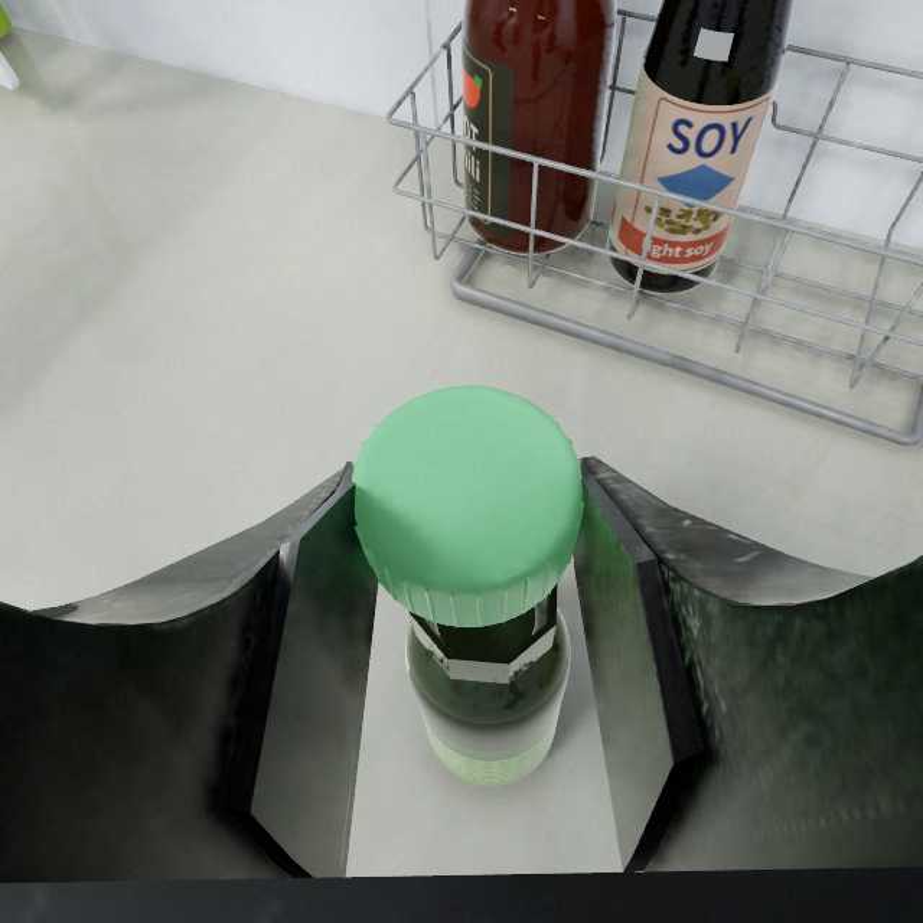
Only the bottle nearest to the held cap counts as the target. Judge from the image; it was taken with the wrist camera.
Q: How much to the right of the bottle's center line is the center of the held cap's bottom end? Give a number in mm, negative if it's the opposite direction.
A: -2.1
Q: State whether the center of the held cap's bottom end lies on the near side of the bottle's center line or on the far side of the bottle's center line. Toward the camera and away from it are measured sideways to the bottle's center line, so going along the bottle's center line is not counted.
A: far side
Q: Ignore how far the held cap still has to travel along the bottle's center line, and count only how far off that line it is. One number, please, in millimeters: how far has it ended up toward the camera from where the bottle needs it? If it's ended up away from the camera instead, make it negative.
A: -2.1 mm
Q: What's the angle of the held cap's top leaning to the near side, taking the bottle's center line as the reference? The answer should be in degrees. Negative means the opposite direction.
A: 2
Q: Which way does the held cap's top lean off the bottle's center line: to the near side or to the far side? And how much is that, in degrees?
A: 2° to the near side
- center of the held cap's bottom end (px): (469,525)
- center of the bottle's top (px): (484,589)
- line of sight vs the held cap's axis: 24°
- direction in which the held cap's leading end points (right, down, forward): [0.04, 0.48, 0.87]
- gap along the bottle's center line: 25.5 mm
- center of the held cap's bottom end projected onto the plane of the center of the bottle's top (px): (473,580)
